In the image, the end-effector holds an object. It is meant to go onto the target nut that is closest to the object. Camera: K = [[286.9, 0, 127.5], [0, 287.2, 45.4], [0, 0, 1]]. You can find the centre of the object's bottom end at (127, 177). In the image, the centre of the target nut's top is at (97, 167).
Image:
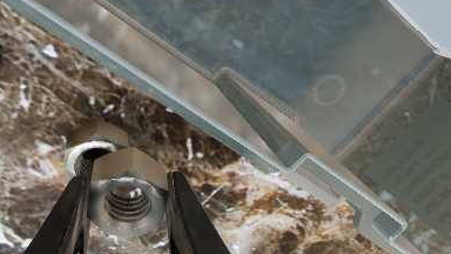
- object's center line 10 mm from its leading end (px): (127, 201)
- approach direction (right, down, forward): [-0.08, -0.29, 0.96]
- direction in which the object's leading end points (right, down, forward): [0.02, -0.30, 0.95]
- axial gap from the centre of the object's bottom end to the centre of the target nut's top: 8.1 mm
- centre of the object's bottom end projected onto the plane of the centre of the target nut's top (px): (125, 162)
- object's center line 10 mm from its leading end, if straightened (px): (130, 201)
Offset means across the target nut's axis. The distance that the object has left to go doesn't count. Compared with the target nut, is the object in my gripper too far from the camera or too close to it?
It's too close to the camera.
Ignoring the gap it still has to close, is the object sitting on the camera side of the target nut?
Yes
